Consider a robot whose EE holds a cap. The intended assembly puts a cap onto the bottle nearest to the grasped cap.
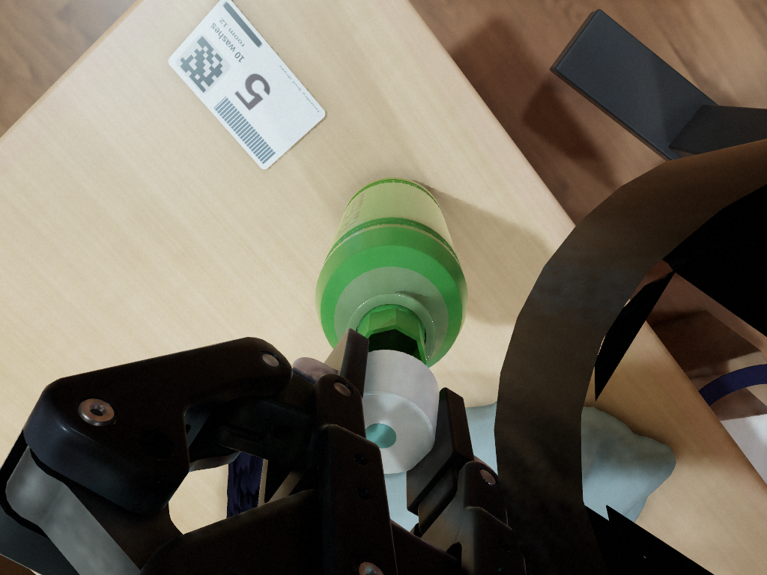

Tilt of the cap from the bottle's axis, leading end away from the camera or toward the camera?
toward

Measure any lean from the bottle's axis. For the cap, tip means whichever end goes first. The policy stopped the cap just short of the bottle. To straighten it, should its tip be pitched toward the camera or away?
Its tip should be pitched away from the camera.

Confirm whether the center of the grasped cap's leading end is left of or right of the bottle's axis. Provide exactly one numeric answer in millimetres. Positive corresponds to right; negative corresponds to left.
0.2

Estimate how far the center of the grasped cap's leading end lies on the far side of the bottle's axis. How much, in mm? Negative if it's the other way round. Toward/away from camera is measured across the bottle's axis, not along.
-0.3

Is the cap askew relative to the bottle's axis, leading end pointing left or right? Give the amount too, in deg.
right, 7°
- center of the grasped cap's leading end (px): [390, 388]
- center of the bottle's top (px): [390, 358]
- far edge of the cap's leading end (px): [390, 426]
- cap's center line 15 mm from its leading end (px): [383, 422]
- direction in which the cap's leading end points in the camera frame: [0.14, -0.49, 0.86]
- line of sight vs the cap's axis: 39°
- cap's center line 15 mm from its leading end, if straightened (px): [389, 413]
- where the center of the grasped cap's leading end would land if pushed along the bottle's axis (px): [390, 357]
